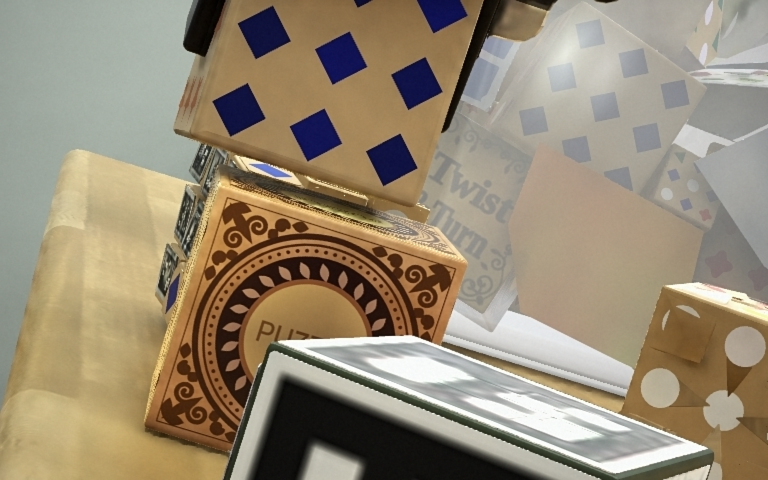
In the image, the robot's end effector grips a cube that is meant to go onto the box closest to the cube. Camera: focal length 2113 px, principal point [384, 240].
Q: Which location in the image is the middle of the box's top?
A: [337, 207]

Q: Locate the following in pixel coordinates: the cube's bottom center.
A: [288, 170]

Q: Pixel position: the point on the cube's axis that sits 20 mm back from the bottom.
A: [313, 91]

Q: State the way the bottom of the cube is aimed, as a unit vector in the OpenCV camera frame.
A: [-0.31, 0.95, 0.01]

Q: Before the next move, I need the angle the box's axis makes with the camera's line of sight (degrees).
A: 85

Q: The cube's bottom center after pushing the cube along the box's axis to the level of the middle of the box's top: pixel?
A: [283, 184]

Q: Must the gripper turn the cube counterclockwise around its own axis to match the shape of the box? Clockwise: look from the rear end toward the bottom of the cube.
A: no

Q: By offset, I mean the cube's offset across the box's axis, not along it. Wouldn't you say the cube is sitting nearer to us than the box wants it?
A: No

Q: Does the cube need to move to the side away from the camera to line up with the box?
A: No

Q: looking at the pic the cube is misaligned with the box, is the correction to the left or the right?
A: to the right

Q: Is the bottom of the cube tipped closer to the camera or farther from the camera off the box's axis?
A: closer

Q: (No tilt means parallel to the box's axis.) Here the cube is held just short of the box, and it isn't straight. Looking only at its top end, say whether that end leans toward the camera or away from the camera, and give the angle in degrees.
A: Away from the camera, 5°

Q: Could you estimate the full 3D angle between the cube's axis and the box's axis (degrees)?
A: 5
